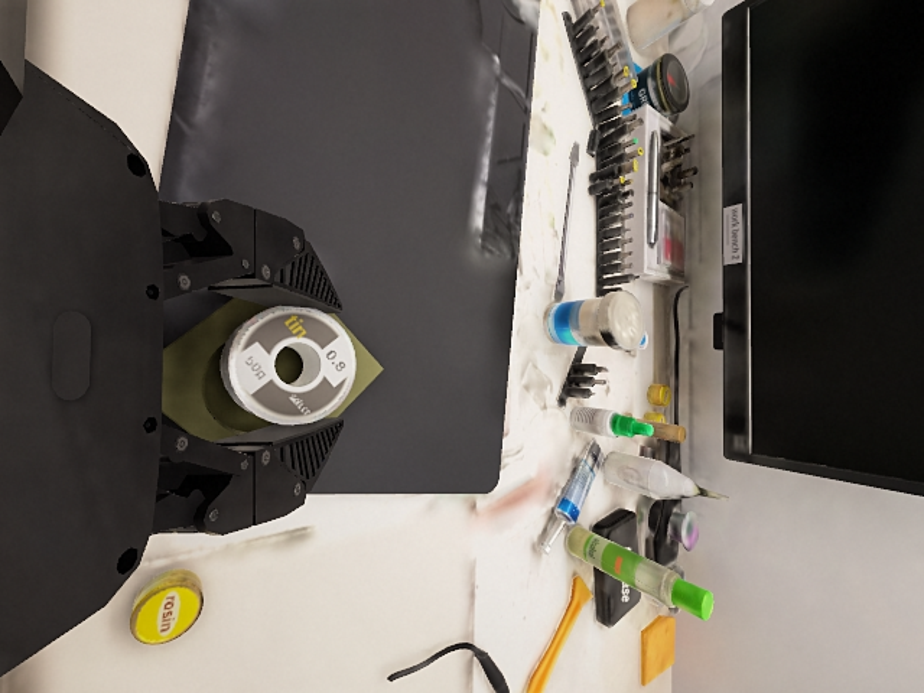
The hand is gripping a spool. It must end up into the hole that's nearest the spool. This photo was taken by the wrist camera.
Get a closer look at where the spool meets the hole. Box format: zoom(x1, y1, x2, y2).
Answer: zoom(150, 260, 390, 500)
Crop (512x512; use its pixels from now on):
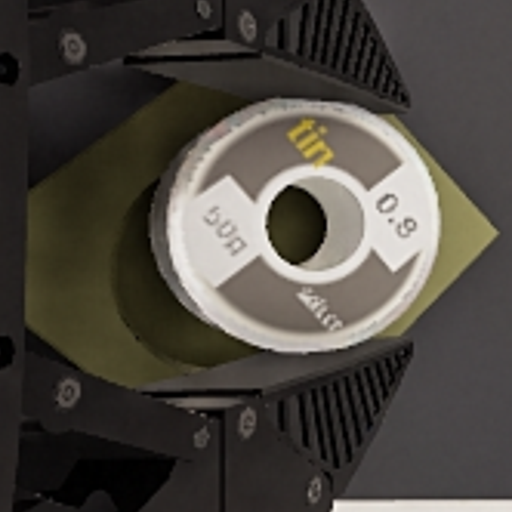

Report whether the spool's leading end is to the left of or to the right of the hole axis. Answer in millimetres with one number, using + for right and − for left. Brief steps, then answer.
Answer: Leading end at (283, 225), hole at (249, 265)
Gap along the axis ≈ 3.9 mm
Pushed straight in, it lands at (280, 225)
Its miss has a component of 30.0 px right
Scale that way ≈ 4.36 px/mm
Offset = 30.0 / 4.36 = 6.9 mm
Final answer: 6.9

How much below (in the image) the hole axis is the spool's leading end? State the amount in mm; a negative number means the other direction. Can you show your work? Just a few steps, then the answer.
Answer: Leading end at (283, 225), hole at (249, 265)
Gap along the axis ≈ 3.9 mm
Pushed straight in, it lands at (280, 225)
Its miss has a component of 39.3 px toward the top of the picture
Scale that way ≈ 3.98 px/mm
Offset = 39.3 / 3.98 = 9.9 mm
Final answer: -9.9
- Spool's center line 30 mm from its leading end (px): (317, 226)
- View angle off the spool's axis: 13°
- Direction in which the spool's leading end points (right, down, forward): [-0.62, 0.03, 0.79]
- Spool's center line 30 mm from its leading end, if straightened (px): (311, 229)
